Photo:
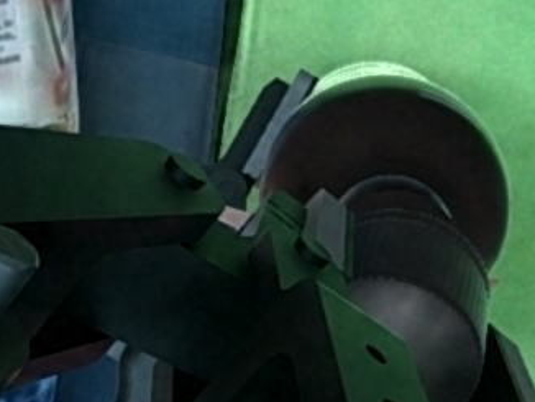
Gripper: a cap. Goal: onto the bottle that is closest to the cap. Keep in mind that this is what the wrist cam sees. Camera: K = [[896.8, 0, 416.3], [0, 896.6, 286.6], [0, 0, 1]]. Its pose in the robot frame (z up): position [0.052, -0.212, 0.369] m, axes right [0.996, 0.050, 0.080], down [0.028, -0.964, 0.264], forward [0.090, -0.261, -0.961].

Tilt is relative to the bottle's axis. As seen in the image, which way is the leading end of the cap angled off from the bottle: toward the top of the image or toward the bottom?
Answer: top

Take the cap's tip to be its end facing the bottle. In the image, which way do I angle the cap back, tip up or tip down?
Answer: Tip down

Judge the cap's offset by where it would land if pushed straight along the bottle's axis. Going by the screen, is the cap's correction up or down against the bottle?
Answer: The correction is up on the screen.

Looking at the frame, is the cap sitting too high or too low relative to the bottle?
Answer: Too low

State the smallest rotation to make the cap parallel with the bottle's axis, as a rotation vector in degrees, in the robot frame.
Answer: [-17, 9, 0]

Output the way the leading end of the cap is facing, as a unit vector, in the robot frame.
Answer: [0.16, 0.29, -0.94]

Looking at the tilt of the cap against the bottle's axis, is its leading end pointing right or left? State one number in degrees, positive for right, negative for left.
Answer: 10

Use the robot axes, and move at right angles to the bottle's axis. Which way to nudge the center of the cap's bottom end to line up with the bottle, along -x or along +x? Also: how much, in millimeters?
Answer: 0 mm

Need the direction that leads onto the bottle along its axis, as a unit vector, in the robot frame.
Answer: [0.00, 0.00, -1.00]

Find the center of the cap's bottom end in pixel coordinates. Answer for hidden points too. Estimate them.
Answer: [399, 287]

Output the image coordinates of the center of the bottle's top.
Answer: [395, 258]

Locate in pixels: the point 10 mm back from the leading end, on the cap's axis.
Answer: [393, 318]

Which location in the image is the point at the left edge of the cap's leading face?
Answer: [310, 280]

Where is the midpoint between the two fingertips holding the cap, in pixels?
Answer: [383, 320]

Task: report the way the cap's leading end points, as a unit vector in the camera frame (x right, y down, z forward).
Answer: [0.10, -0.53, 0.84]

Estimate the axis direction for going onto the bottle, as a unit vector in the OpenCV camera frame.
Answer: [-0.08, -0.26, 0.96]

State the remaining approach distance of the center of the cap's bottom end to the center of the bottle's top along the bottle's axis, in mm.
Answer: Can't tell exactly when looking along the axis: probably 12 to 31 mm. A side view would settle it.

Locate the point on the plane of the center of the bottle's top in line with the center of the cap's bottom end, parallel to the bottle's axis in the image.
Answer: [393, 261]
